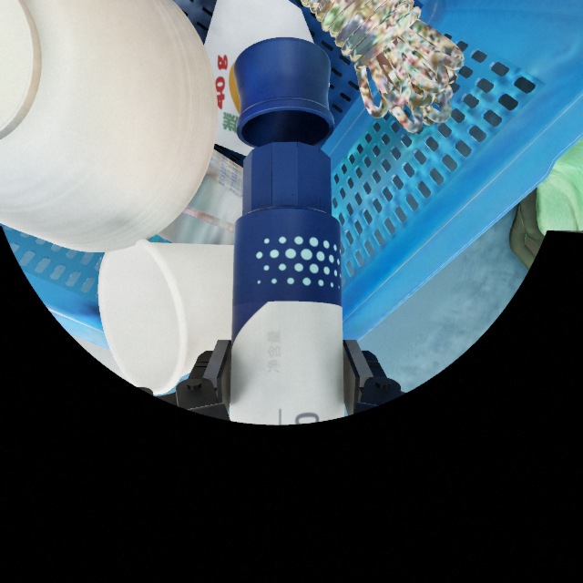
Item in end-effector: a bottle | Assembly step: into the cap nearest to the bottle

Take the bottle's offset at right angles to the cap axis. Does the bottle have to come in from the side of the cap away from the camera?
No
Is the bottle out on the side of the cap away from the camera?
No
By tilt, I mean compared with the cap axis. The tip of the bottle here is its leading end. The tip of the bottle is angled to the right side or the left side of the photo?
It is angled to the right side.
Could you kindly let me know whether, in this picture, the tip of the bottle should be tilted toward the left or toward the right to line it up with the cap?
The tip should be tilted toward the left.
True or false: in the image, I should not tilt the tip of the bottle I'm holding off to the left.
False
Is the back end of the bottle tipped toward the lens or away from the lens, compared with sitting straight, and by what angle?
Toward the lens, 7°
